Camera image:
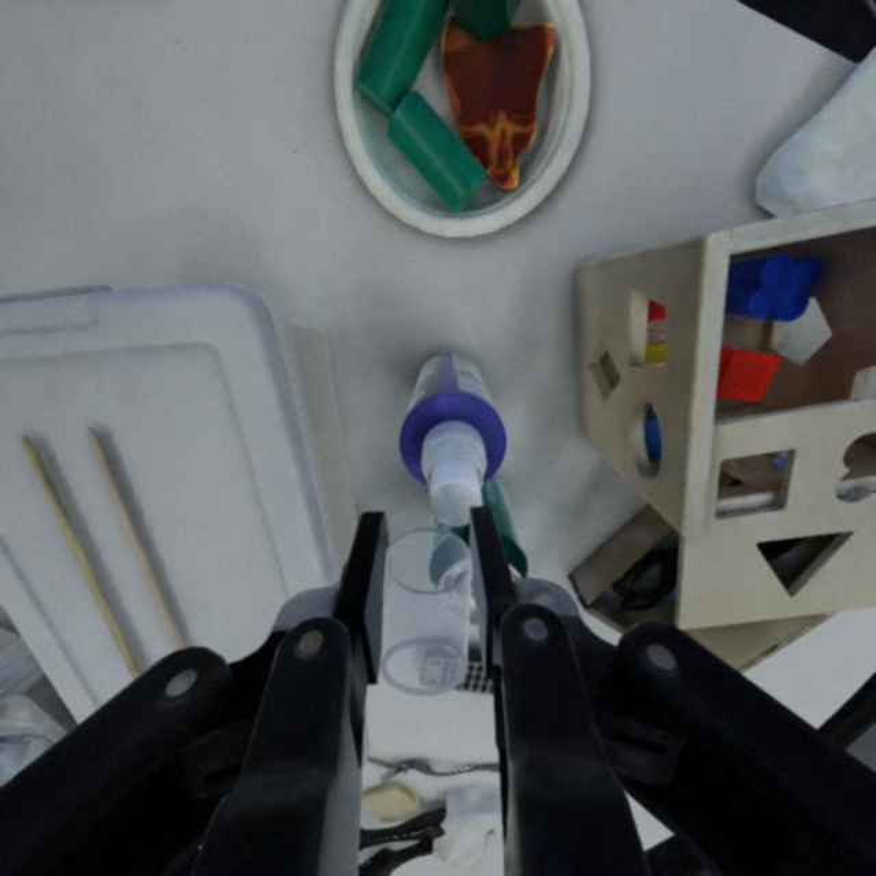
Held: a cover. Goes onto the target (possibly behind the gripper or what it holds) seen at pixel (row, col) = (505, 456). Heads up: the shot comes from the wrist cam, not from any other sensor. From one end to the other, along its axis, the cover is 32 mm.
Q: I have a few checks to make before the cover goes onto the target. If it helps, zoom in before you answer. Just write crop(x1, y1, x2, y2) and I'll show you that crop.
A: crop(260, 380, 590, 710)
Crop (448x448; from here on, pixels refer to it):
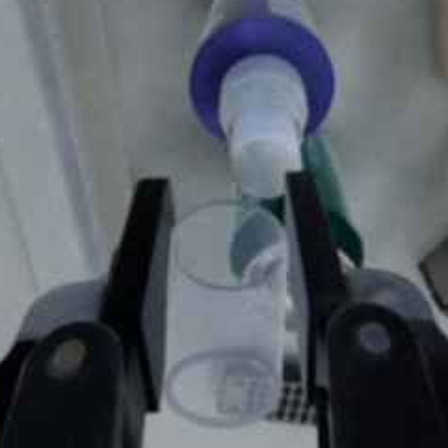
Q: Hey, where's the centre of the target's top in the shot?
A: (266, 169)
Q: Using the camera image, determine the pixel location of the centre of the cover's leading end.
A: (228, 245)
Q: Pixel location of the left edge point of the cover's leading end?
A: (168, 245)
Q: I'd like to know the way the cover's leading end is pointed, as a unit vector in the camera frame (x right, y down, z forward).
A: [0.00, -0.43, 0.90]
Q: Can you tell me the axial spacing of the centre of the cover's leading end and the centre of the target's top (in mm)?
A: 17.4 mm
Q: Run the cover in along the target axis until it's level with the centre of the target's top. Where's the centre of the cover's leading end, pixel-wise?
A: (231, 198)
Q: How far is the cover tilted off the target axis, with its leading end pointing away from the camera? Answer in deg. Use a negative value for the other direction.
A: -4
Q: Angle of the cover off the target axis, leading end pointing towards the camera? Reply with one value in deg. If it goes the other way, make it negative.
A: 4
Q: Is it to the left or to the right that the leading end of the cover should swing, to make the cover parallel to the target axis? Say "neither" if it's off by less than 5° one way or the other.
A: neither
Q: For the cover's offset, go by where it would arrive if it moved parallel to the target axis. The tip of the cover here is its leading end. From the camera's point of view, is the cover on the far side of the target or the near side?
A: The far side
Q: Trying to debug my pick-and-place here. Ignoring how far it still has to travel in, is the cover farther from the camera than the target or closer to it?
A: Farther
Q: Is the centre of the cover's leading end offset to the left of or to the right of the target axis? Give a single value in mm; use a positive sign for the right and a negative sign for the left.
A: -8.5
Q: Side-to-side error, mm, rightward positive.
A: -8.5 mm
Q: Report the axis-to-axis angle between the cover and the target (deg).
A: 4°
